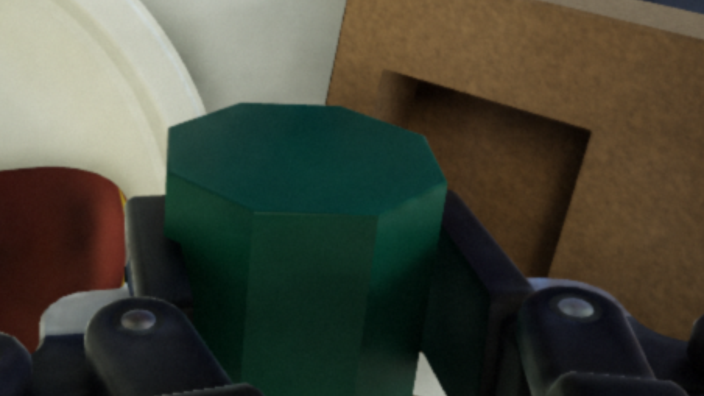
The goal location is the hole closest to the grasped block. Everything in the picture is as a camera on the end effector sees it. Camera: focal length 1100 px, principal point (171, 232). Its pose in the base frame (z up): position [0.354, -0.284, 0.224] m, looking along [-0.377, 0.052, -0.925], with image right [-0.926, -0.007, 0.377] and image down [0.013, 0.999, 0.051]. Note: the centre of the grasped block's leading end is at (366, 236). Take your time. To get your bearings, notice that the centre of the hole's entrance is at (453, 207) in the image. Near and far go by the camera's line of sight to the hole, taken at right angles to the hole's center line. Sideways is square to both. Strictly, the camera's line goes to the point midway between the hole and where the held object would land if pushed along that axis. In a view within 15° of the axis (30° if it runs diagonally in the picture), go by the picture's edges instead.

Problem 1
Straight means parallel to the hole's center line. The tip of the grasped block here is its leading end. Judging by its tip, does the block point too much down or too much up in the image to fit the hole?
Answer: up

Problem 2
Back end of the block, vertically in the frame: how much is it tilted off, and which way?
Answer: 2°, down

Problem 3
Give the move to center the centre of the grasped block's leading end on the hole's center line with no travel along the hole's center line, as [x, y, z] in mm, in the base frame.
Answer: [-0.4, 1.9, 0.0]

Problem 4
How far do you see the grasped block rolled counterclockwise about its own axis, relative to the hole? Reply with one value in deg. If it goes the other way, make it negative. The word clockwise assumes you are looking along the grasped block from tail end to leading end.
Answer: 1

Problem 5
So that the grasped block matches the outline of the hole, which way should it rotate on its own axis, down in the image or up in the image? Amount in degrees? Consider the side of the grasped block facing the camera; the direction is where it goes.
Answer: 1° down

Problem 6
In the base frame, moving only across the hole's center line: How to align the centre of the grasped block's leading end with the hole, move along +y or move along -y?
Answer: +y

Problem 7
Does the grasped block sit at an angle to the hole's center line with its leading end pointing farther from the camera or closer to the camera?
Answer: Closer

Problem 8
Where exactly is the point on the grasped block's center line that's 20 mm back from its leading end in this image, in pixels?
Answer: (285, 277)

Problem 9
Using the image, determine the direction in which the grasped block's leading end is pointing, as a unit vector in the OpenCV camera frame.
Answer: [0.71, -0.31, 0.63]

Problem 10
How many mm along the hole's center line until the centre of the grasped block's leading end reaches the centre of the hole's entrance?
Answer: 32.5 mm

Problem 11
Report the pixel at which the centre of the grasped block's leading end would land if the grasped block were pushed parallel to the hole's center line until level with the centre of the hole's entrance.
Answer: (451, 196)
